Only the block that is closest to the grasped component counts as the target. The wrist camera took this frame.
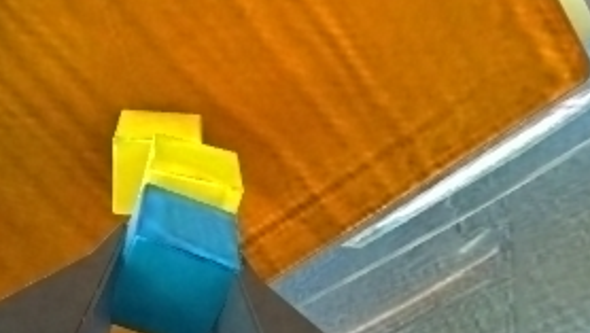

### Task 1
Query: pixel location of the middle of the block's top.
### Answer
x=182, y=225

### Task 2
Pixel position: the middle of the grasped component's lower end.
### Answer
x=174, y=238

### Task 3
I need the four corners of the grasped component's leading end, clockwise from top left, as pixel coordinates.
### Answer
x=145, y=179, x=239, y=214, x=199, y=290, x=113, y=260

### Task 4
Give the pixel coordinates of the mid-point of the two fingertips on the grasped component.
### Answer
x=176, y=251

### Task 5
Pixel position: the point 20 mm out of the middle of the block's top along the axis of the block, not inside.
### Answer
x=181, y=260

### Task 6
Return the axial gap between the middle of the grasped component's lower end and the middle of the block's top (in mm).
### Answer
3.2 mm

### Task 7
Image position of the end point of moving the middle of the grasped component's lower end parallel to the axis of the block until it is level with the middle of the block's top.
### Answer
x=174, y=233

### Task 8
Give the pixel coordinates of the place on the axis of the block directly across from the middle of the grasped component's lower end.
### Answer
x=182, y=230

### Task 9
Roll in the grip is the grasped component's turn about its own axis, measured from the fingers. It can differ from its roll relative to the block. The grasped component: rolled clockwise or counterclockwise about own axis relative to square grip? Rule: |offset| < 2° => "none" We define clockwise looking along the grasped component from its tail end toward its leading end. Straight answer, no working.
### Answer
Clockwise

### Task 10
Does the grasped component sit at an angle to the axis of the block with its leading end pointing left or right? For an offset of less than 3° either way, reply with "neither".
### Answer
neither

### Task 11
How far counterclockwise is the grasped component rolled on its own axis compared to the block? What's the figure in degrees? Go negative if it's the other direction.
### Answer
-8

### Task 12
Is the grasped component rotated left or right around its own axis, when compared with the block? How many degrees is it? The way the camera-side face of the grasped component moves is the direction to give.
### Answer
Right, 8°

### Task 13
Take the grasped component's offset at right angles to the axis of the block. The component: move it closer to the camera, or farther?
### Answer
Closer

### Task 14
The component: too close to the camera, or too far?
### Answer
Too far

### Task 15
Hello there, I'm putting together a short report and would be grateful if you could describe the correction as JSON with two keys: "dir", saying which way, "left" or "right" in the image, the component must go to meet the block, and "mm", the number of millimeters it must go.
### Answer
{"dir": "right", "mm": 2.4}
